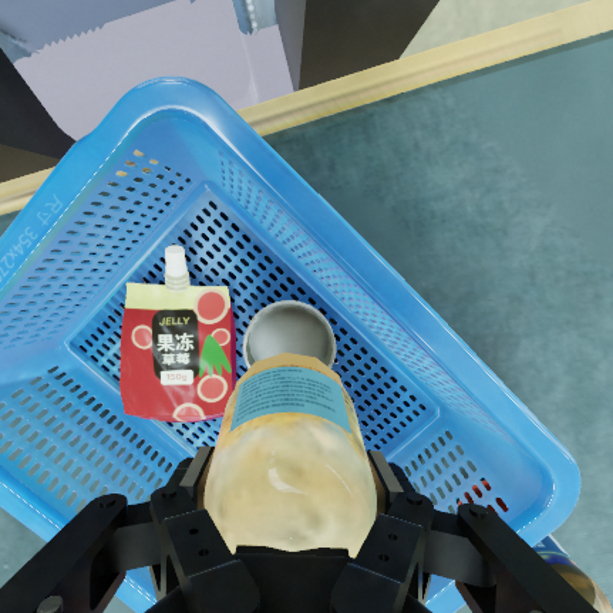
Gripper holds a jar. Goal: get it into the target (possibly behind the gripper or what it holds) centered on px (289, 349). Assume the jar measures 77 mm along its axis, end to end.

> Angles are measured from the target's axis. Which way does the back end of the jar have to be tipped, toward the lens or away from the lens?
Toward the lens
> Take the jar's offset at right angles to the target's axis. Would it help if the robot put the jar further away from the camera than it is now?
No
